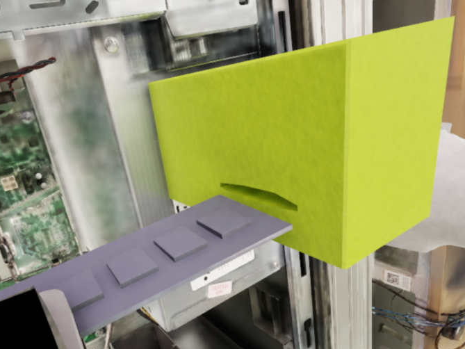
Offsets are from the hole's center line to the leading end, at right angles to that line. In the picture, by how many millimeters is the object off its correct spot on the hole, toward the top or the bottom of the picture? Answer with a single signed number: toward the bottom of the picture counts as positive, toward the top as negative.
+3.5 mm

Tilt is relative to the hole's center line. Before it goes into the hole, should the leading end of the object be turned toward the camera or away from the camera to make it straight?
away

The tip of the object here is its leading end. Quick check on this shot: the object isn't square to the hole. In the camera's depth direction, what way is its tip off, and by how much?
Toward the camera, 6°

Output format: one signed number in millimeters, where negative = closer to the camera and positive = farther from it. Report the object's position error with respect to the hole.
-3.1

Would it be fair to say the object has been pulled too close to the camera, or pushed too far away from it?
pulled
